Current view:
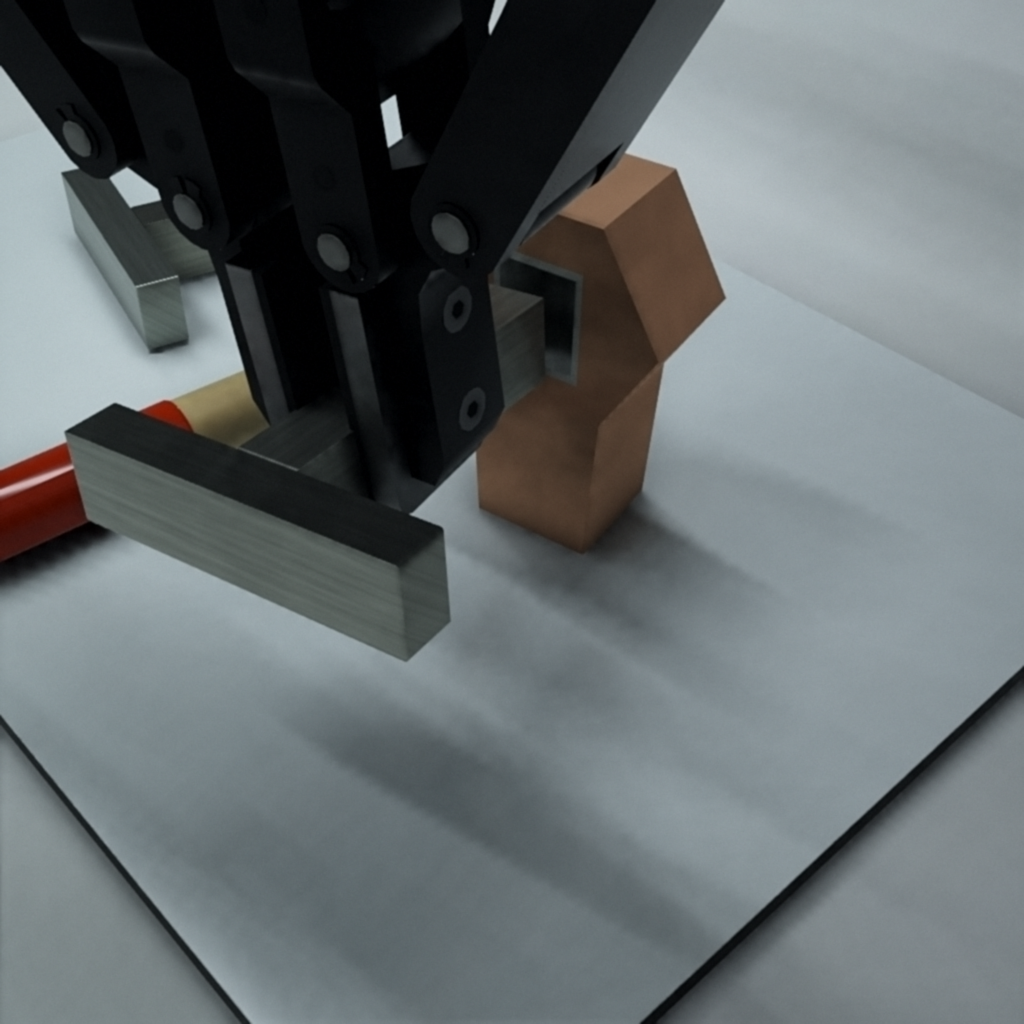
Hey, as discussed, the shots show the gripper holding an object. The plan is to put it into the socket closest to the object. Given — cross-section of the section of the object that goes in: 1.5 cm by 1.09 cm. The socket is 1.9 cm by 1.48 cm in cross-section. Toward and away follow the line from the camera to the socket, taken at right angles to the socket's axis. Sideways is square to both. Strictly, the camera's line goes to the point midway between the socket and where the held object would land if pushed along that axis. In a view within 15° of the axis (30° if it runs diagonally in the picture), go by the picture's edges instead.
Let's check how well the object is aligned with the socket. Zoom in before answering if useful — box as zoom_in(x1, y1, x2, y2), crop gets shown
zoom_in(340, 170, 670, 500)
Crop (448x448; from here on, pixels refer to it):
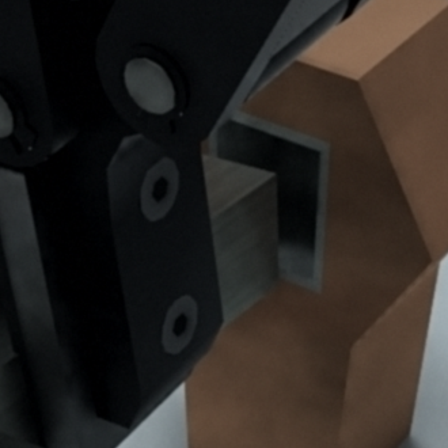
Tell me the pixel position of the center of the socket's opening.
[265, 198]
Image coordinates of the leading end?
[242, 218]
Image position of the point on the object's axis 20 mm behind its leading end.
[145, 287]
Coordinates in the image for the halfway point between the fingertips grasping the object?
[60, 376]
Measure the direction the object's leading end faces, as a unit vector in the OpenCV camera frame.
[0.56, -0.49, 0.67]
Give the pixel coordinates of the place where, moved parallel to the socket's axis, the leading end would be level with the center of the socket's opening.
[266, 197]
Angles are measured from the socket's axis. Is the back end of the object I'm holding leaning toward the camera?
Yes.
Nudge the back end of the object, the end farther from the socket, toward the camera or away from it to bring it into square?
Away from it
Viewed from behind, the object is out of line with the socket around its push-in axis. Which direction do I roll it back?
Clockwise
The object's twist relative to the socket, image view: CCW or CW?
CCW
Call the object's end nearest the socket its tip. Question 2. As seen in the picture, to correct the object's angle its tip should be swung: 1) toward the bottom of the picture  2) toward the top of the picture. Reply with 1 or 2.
2
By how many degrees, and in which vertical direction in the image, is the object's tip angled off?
3.3° down
